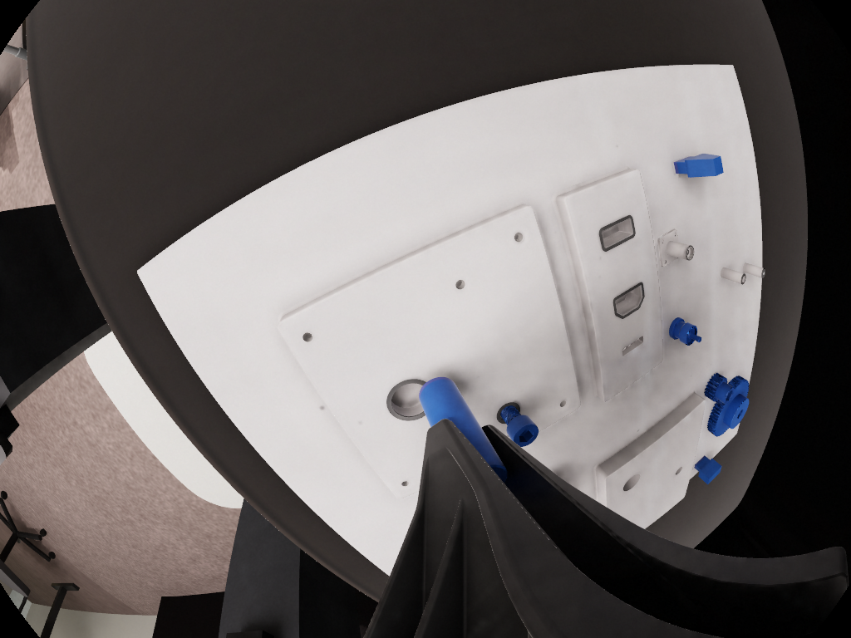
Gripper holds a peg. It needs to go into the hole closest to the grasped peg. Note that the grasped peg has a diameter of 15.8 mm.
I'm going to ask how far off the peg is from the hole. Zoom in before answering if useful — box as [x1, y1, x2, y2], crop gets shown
[360, 300, 520, 460]
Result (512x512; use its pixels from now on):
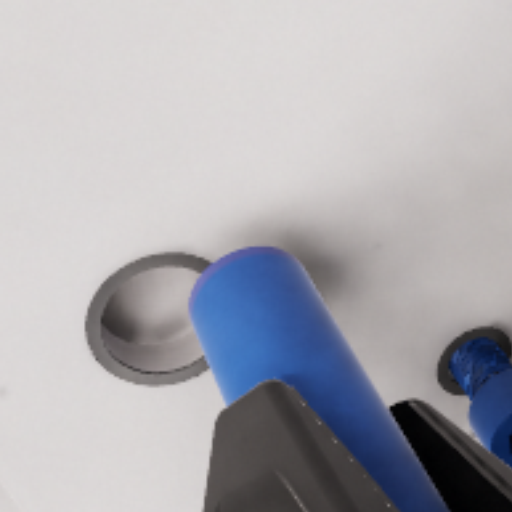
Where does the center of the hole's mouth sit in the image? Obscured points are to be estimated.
(164, 322)
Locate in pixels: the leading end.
(248, 296)
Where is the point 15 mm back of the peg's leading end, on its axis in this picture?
(284, 369)
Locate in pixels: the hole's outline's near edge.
(142, 271)
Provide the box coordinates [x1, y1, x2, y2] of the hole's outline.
[100, 267, 226, 374]
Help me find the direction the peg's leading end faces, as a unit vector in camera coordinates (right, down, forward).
[-0.25, -0.39, 0.88]
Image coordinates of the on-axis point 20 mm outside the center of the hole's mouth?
(194, 411)
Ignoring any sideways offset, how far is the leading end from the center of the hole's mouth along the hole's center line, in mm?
7.1 mm
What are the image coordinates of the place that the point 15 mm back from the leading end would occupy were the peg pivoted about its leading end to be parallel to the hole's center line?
(280, 362)
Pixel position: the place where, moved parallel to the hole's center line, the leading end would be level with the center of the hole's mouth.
(235, 269)
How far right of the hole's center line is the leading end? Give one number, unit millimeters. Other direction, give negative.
11.3
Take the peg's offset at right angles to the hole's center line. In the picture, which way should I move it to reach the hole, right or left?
left
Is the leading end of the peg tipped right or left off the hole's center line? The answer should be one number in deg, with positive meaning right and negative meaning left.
-1
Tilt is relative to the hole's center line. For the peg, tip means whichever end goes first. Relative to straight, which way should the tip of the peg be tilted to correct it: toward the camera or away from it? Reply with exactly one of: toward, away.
away
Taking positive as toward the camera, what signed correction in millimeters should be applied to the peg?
-3.7 mm
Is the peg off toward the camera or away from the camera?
toward the camera
